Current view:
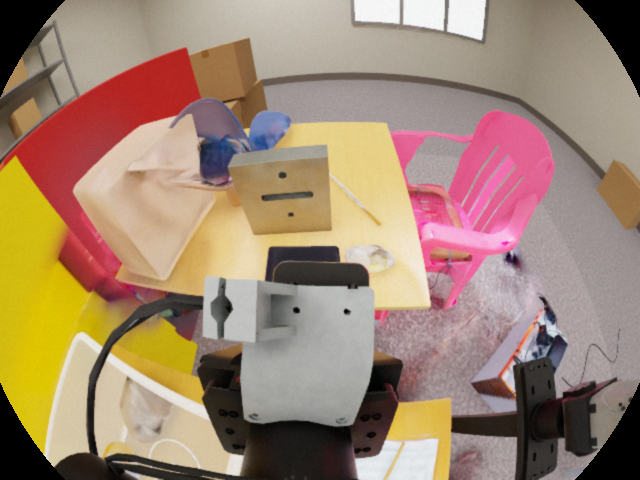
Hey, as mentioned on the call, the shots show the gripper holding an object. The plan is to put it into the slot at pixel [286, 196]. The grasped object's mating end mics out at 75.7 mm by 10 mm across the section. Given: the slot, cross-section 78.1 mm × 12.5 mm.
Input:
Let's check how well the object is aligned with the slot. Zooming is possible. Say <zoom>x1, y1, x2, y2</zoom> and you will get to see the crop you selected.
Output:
<zoom>230, 110, 390, 270</zoom>
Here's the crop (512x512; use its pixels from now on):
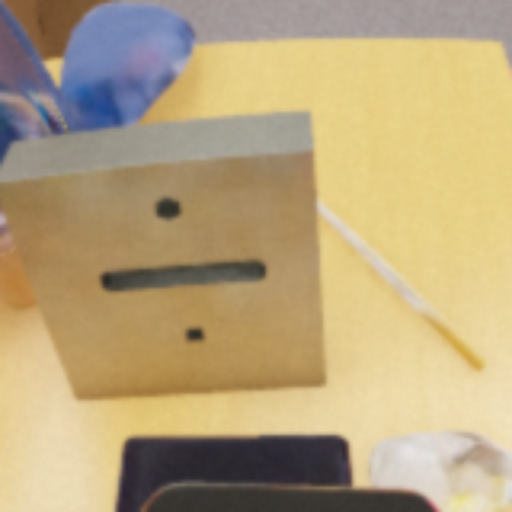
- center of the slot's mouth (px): (181, 276)
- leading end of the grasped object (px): (235, 439)
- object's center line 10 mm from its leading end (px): (235, 464)
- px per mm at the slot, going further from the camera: 1.6
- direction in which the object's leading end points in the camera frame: [-0.03, -0.77, 0.63]
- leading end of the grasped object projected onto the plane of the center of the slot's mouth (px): (245, 229)
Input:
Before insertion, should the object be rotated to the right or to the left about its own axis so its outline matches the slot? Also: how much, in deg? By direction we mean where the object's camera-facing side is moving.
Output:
left, 5 deg
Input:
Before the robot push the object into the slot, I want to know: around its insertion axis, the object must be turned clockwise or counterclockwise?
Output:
Counterclockwise
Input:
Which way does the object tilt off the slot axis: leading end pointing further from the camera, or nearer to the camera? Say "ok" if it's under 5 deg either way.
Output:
ok
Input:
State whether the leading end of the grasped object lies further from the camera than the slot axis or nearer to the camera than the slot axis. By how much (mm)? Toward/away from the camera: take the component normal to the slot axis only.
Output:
nearer, 30 mm
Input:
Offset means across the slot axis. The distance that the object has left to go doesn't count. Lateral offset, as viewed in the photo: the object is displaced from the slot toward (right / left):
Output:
Right
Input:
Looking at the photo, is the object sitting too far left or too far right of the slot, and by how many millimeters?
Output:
Too far right, 26 mm
